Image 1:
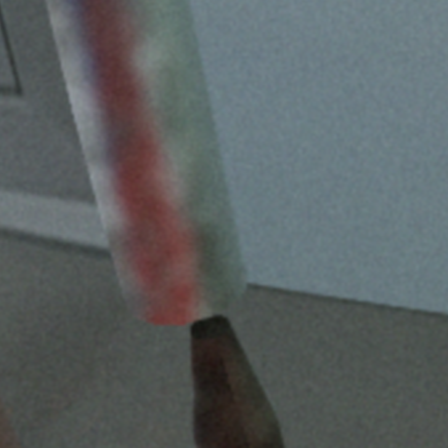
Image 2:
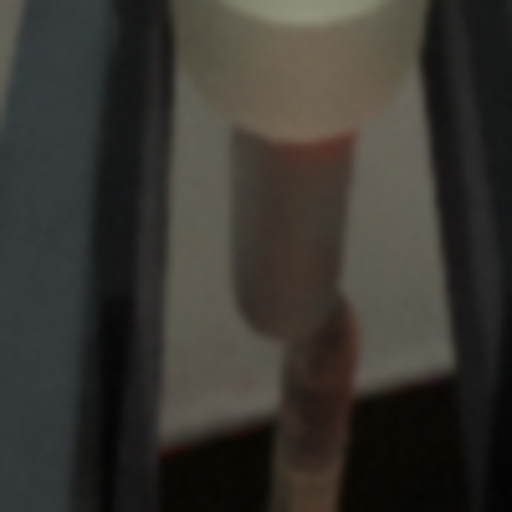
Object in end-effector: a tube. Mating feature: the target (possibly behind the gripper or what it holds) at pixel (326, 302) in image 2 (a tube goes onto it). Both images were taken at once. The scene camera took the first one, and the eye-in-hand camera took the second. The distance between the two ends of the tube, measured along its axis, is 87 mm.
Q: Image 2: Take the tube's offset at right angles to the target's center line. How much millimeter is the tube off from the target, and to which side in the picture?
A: 4.7 mm to the left
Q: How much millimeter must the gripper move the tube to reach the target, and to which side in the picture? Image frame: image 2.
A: 4.7 mm to the right
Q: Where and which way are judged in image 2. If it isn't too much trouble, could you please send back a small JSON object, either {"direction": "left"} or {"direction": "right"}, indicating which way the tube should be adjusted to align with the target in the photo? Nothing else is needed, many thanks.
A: {"direction": "right"}
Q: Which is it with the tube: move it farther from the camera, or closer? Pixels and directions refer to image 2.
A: Move it closer to the camera, 1.4 mm.
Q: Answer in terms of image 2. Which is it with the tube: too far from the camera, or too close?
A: Too far from the camera, 1.4 mm.
